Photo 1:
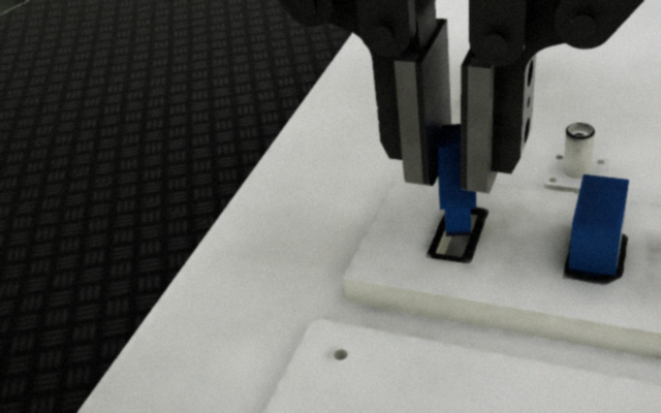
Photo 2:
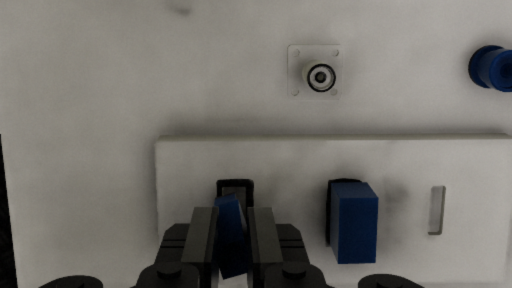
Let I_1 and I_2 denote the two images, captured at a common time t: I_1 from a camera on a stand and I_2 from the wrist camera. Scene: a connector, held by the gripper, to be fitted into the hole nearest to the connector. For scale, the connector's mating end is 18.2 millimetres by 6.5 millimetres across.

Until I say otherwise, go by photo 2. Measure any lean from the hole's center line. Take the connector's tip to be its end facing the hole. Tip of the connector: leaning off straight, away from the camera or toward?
Toward

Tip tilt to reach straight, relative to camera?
2° away from the camera.

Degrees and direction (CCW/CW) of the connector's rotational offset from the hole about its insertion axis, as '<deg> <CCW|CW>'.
17 CCW

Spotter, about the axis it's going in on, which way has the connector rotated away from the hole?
Counterclockwise

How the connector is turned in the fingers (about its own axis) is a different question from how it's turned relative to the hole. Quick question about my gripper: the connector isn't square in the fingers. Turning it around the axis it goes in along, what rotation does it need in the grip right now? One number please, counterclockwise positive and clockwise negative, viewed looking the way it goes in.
-17°

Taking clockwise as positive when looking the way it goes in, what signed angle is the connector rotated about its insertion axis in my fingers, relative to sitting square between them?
-17°
